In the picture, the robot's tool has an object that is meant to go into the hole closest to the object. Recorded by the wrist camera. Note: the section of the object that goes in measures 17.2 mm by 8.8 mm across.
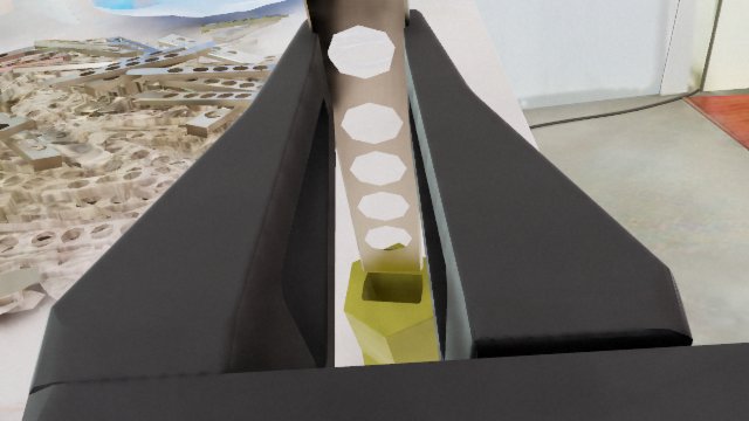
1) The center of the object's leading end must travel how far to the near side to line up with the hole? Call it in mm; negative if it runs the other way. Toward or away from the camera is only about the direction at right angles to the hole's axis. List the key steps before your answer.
Leading end at (392, 260), hole at (392, 287)
Gap along the axis ≈ 9.7 mm
Pushed straight in, it lands at (397, 276)
Its miss has a component of 9.0 px to the far side
Scale that way ≈ 2.95 px/mm
Offset = 9.0 / 2.95 = 3.1 mm
Final answer: 3.1
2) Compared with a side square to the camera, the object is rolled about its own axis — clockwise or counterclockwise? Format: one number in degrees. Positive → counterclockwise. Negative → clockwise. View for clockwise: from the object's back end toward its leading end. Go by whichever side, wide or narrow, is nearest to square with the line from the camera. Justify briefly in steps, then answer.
Across its leading end, its midline runs from (363, 261) to (422, 260)
Square to the camera, that would run from (363, 264) to (422, 257)
So it's rolled about 7° clockwise
Final answer: -7
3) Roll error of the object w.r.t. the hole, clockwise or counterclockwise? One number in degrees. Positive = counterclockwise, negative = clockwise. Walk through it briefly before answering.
Across its leading end, its midline runs from (363, 261) to (422, 260)
Matched to the hole, that would run from (363, 258) to (422, 263)
So it's rolled about 6° counterclockwise
Final answer: 6
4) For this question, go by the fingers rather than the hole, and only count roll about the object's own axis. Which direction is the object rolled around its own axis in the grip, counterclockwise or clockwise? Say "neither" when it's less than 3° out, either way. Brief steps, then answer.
Across its leading end, its midline runs from (363, 261) to (422, 260)
Square in the fingers, that would run from (363, 262) to (422, 258)
So it's rolled about 4° clockwise
Final answer: clockwise
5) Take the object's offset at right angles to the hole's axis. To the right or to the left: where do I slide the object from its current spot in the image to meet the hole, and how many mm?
To the left, 2.2 mm
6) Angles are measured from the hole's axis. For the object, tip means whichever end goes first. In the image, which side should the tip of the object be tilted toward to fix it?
Right
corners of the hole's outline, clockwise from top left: (365, 271), (424, 274), (421, 303), (360, 300)
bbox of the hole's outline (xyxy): [360, 271, 424, 303]
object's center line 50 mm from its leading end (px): (378, 147)
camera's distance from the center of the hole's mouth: 19.3 cm
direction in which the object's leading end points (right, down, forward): [0.09, 0.57, 0.82]
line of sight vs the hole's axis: 29°
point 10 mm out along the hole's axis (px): (387, 271)
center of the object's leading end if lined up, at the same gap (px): (388, 271)
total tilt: 4°
